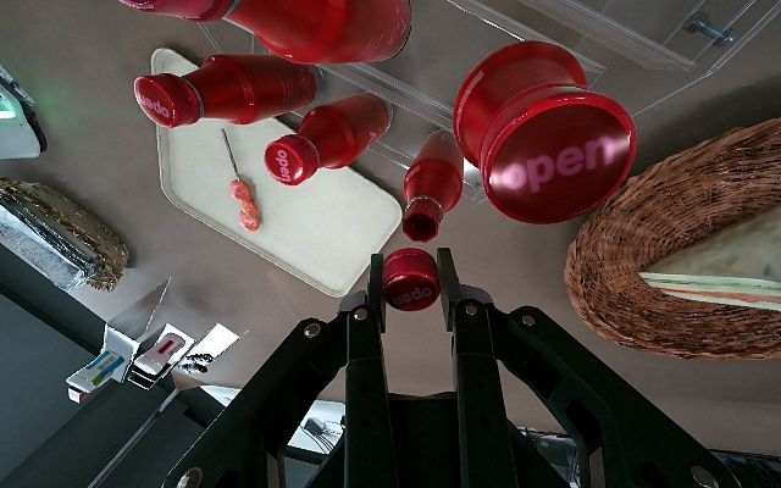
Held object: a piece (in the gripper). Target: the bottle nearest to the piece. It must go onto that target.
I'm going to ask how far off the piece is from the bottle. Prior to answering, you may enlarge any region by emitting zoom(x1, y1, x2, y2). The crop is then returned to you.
zoom(360, 180, 490, 310)
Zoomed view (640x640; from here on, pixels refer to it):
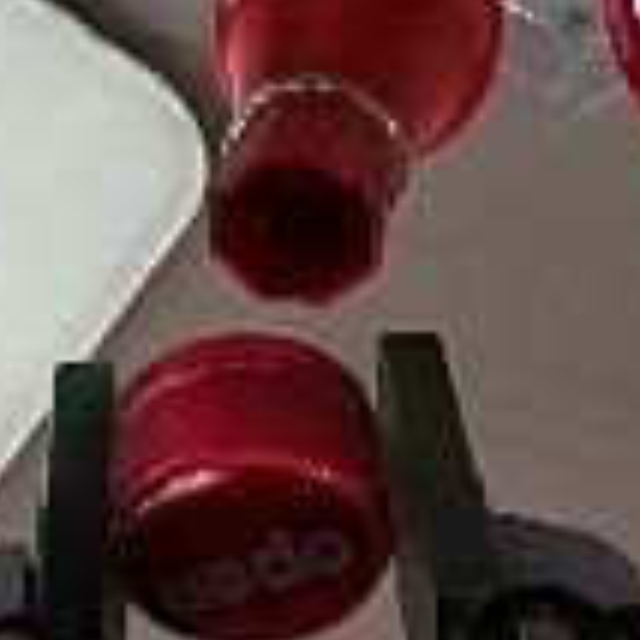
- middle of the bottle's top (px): (294, 232)
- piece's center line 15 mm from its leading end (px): (248, 544)
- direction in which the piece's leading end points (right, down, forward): [0.02, -0.58, 0.82]
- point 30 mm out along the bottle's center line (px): (250, 376)
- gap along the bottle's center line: 36.1 mm
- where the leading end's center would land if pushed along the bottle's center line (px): (295, 259)
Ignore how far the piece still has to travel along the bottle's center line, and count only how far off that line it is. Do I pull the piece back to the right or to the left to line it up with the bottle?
left
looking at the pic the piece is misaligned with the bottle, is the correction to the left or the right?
to the left
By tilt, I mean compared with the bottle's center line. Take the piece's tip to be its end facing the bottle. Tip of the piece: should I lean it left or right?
Right.
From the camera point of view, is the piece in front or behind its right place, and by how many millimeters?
Behind, 4.0 mm
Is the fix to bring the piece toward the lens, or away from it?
Toward the lens, 4.0 mm.
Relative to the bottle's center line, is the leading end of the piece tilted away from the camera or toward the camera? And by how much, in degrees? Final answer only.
away, 3°
